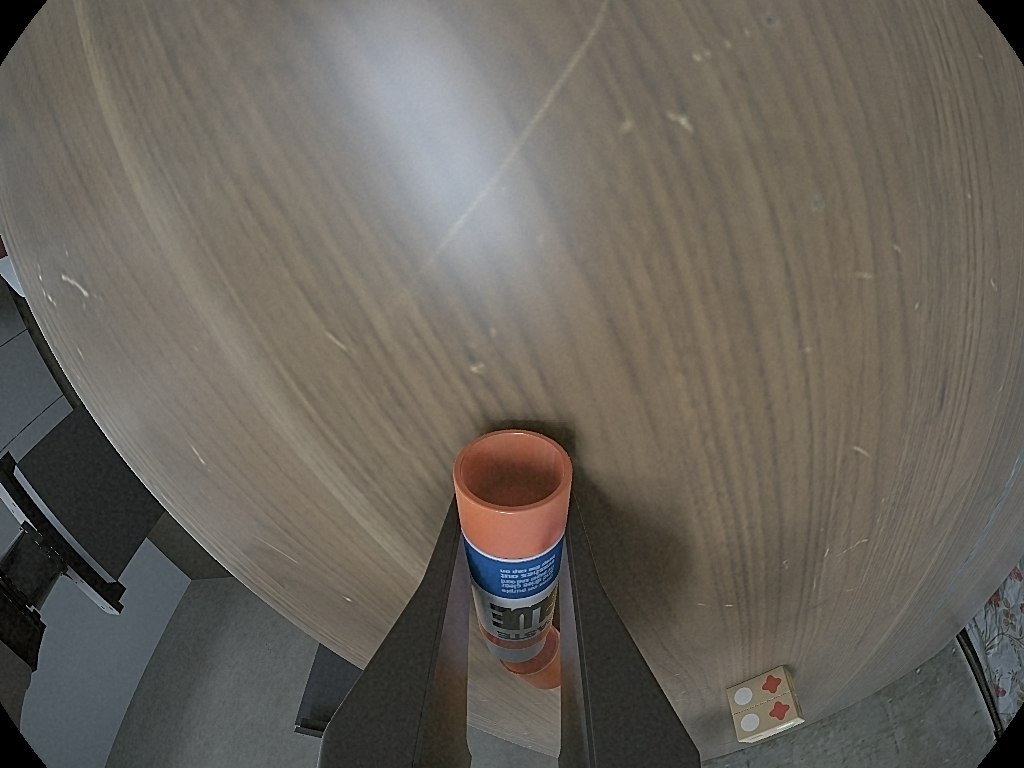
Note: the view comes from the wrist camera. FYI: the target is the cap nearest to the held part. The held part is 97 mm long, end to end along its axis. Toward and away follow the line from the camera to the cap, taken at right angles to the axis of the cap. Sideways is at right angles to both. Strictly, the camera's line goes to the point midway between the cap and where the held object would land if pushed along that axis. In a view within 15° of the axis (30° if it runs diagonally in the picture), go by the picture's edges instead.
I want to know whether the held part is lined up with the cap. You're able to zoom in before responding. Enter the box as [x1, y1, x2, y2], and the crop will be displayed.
[310, 430, 590, 710]
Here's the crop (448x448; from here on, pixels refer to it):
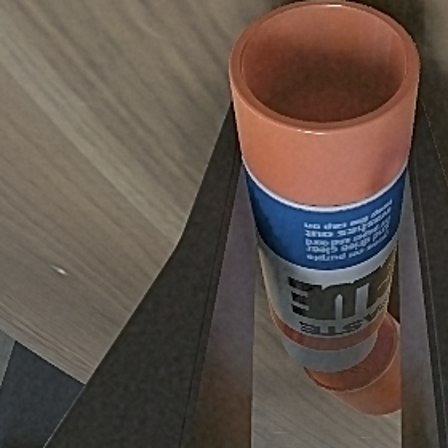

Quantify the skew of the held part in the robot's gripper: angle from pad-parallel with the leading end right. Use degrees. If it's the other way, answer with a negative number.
-1

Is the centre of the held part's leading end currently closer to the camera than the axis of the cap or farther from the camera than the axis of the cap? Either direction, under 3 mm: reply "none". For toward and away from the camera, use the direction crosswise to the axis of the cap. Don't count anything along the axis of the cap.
none

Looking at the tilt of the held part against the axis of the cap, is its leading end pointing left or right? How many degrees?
16° left

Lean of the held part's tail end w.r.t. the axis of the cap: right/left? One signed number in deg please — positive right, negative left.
16

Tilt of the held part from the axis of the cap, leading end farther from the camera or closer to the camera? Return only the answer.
Farther

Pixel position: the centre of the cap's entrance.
(348, 344)

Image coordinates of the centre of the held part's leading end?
(328, 329)

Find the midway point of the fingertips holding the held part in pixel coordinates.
(333, 115)

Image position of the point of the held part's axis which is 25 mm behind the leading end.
(328, 287)

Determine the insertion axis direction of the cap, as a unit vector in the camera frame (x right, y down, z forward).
[0.43, 0.79, 0.44]

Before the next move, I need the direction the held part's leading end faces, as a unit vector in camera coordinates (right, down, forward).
[0.01, 0.84, 0.54]

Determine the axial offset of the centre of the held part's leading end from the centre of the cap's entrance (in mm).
11.7
